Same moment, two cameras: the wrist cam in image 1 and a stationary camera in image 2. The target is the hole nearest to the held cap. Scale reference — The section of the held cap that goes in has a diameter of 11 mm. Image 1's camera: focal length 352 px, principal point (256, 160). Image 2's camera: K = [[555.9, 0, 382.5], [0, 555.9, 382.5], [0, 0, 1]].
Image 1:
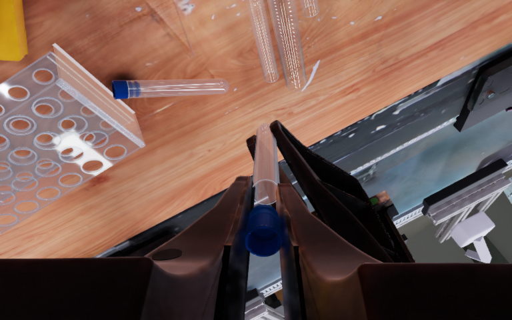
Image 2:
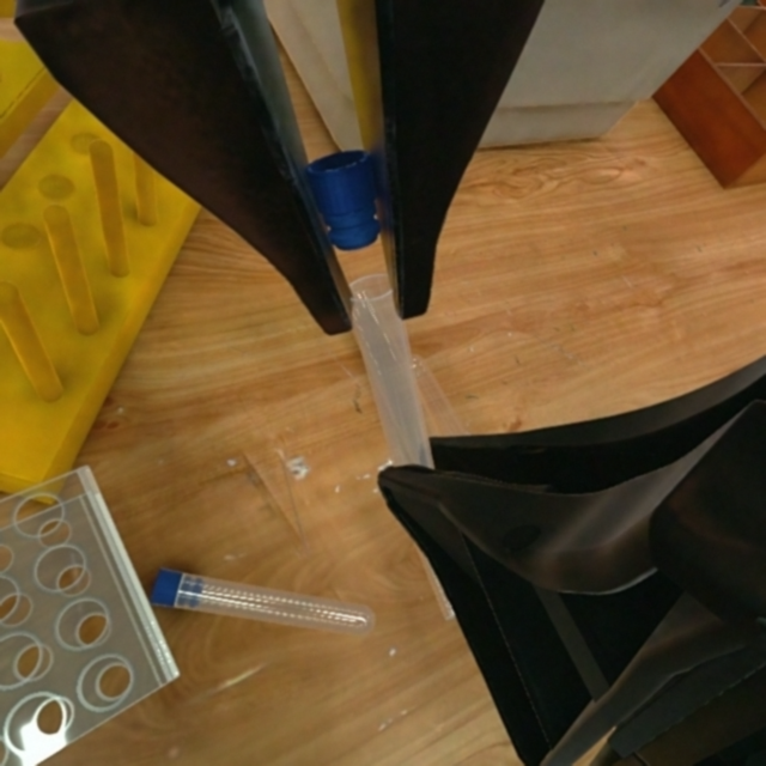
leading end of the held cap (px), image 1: (263, 214)
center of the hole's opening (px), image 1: (265, 192)
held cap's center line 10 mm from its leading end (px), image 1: (263, 230)
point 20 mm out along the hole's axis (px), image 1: (265, 220)
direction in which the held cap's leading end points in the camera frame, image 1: [0.03, -0.41, 0.91]
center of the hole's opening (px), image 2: (370, 287)
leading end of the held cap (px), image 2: (356, 241)
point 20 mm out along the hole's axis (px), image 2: (350, 201)
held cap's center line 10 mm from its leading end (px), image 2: (345, 194)
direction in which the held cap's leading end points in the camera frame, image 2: [0.20, 0.78, 0.59]
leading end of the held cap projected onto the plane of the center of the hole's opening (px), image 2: (369, 292)
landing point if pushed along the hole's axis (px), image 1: (264, 198)

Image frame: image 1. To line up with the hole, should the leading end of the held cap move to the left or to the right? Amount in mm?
0.6 mm right

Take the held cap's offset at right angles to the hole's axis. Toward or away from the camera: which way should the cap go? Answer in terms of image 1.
Toward the camera

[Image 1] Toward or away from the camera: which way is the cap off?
Away from the camera
